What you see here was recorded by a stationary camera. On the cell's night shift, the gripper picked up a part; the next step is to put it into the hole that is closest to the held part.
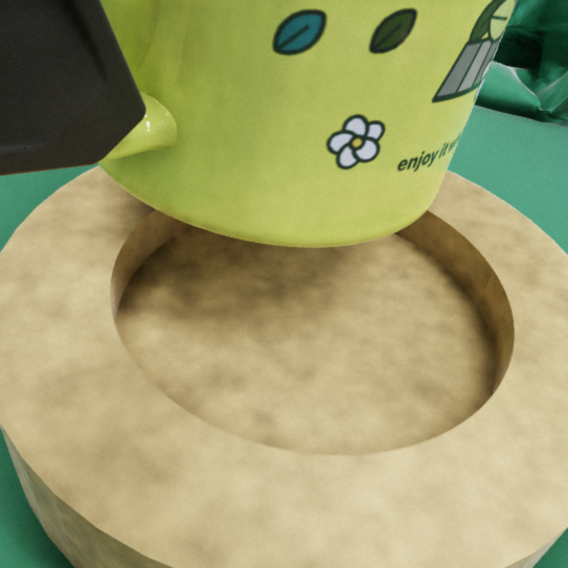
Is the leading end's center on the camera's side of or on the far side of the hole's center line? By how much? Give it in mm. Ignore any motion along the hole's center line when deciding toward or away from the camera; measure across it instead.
27.6 mm to the far side
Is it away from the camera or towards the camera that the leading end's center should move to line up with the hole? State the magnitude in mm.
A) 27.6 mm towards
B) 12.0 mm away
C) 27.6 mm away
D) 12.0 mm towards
A
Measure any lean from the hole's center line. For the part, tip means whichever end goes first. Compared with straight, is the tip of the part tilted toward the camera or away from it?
The tip is tilted 2° toward the camera.
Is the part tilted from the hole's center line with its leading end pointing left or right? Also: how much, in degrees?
5° left
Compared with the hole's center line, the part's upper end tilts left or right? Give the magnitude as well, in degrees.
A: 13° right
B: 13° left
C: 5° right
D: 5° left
C
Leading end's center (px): (266, 143)
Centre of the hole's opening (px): (317, 281)
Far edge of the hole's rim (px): (325, 175)
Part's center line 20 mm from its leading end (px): (281, 61)
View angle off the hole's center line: 49°
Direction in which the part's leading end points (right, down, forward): [-0.21, 0.73, 0.65]
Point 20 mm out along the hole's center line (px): (331, 208)
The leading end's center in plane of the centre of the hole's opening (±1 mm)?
No
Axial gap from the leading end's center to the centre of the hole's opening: 16.9 mm
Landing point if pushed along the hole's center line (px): (260, 202)
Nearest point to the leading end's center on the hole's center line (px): (329, 221)
